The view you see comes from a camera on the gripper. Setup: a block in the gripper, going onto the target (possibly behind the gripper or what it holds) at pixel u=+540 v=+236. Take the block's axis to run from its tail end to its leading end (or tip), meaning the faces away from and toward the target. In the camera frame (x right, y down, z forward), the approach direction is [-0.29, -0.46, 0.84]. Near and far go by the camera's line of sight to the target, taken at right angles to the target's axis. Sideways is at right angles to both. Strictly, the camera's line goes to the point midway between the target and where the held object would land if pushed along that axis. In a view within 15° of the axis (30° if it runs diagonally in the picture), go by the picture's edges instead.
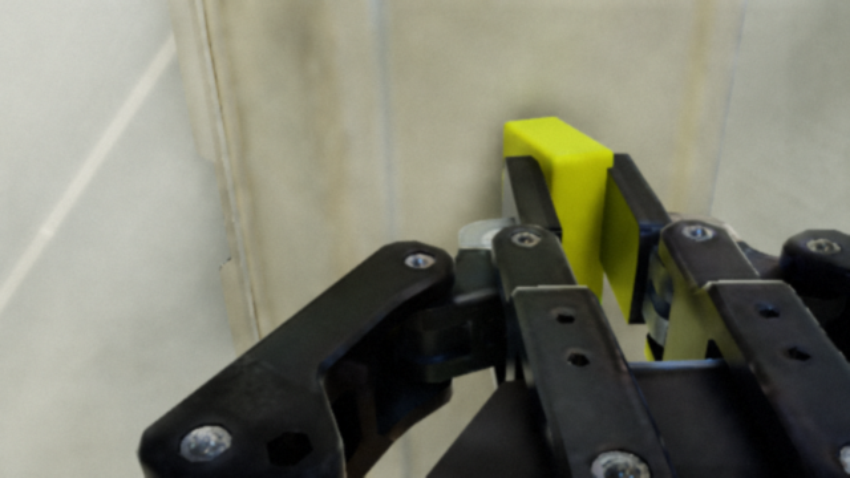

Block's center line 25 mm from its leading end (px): (569,271)
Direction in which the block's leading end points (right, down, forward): [-0.28, -0.40, 0.87]
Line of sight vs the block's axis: 33.6°
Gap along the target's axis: 0.53 cm
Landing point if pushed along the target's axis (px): (517,219)
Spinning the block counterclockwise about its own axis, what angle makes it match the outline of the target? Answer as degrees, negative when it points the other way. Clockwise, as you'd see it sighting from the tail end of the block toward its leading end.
1.4
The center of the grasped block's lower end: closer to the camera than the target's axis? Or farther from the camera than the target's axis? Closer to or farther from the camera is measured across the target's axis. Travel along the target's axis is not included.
Closer
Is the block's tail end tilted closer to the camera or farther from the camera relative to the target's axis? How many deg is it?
Closer, 3.6°
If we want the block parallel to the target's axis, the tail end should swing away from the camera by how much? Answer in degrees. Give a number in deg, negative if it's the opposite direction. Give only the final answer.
3.6
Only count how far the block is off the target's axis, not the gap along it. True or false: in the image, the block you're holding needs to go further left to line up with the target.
False
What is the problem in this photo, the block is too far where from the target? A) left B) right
A
